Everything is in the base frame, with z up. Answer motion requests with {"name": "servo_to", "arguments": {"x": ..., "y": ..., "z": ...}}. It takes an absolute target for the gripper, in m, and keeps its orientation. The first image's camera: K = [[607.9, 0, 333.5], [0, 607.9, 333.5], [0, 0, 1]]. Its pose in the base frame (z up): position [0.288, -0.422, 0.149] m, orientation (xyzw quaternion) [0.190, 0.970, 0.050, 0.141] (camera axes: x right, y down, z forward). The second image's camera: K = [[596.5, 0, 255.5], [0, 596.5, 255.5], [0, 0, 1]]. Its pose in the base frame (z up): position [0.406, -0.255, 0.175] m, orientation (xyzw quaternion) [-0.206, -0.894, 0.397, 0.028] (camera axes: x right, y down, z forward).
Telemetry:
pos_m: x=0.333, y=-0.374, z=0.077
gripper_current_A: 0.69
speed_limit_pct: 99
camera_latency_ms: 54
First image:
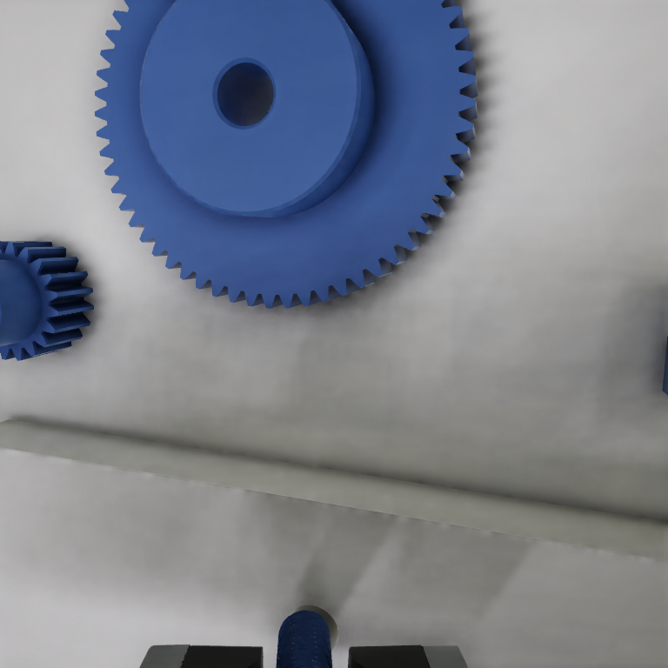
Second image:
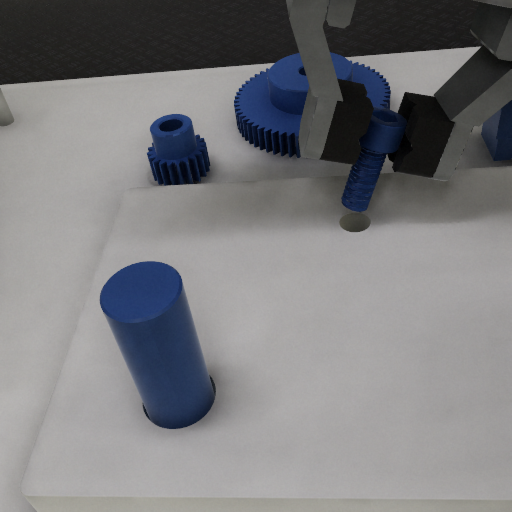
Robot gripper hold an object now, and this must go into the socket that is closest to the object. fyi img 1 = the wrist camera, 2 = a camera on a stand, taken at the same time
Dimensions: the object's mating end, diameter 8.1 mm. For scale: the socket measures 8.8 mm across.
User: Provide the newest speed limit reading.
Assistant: 99%
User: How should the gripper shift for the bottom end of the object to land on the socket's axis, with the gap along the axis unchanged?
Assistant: {"name": "servo_to", "arguments": {"x": 0.334, "y": -0.372, "z": 0.077}}
